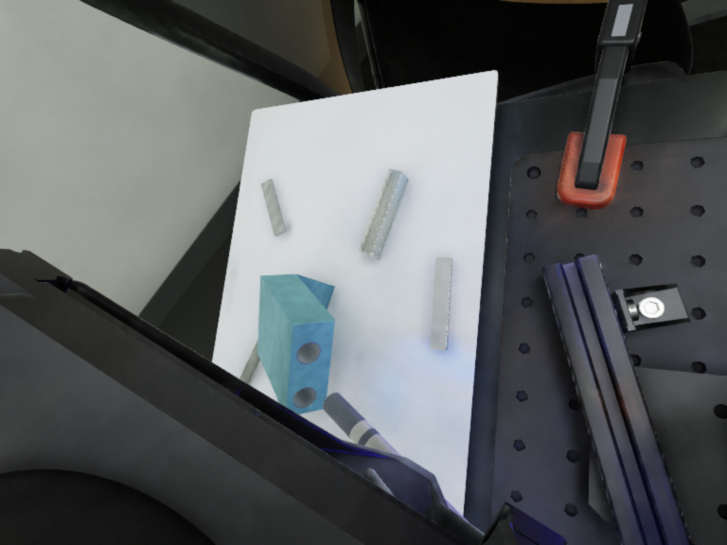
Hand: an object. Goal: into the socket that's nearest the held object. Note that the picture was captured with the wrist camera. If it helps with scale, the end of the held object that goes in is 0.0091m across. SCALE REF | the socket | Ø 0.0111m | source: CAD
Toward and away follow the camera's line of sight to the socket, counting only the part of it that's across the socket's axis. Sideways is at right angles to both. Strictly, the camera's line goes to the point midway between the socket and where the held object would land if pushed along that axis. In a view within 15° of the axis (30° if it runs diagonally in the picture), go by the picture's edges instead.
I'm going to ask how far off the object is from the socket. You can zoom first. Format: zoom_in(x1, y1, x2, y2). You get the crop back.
zoom_in(230, 300, 400, 470)
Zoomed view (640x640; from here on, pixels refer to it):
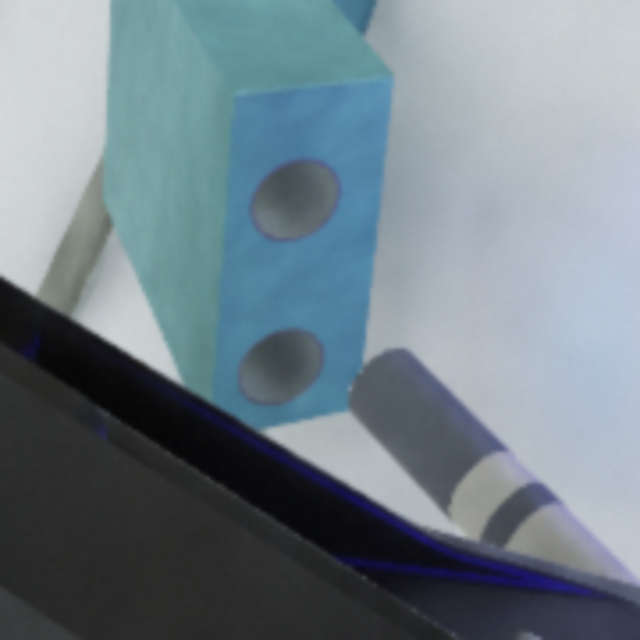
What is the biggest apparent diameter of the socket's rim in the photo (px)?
90 px
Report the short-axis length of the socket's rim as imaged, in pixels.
69 px
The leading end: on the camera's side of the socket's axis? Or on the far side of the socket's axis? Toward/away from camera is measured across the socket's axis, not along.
far side
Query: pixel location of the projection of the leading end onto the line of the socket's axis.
(393, 353)
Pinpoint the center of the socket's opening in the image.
(295, 200)
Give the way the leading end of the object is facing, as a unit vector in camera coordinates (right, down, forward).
[-0.64, -0.41, 0.65]
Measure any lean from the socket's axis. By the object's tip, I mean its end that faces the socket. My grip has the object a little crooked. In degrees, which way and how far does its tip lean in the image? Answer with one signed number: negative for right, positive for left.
10.4°
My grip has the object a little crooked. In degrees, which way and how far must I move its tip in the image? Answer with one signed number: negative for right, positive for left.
-10.4°
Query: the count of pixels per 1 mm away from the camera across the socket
6.3
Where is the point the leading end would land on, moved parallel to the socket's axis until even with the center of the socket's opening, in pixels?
(283, 223)
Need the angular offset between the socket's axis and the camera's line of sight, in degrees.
37.3°
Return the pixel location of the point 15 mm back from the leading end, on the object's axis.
(463, 468)
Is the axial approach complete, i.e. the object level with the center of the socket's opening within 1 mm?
no
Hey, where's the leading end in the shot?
(378, 379)
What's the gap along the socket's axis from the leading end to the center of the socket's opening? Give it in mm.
33 mm
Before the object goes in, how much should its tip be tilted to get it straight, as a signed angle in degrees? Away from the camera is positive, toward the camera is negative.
+12.6°
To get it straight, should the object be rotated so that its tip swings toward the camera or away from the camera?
Away from the camera
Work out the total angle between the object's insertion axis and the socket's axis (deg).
16.2°
